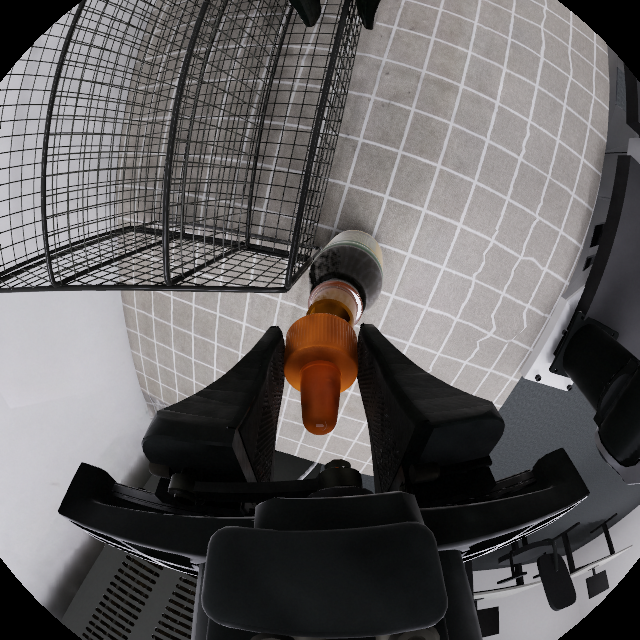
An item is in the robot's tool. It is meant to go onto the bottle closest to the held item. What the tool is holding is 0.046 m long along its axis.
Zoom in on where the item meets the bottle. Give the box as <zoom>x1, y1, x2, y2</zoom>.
<zoom>200, 260, 420, 480</zoom>
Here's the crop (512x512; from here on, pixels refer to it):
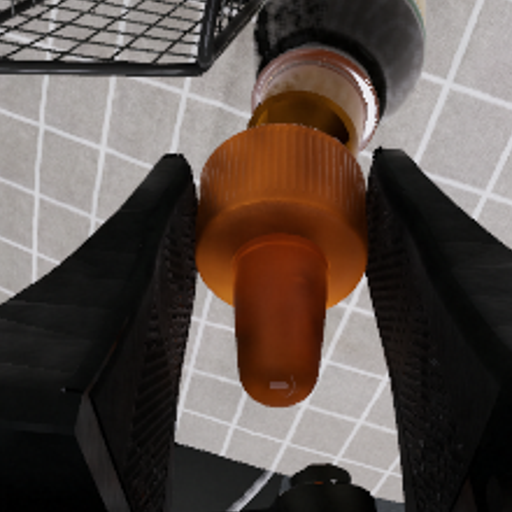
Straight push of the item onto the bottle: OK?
No. Tilt the item's back end 12 degrees left and 5 degrees closer to the camera, pivoting on its leading end. Then slide it straight on.
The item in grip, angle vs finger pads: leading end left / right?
right
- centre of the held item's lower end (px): (282, 191)
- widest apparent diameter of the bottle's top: 114 px
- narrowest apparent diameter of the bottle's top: 100 px
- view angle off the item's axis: 40 degrees
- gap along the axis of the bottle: 20 mm
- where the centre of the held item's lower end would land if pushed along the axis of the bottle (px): (300, 144)
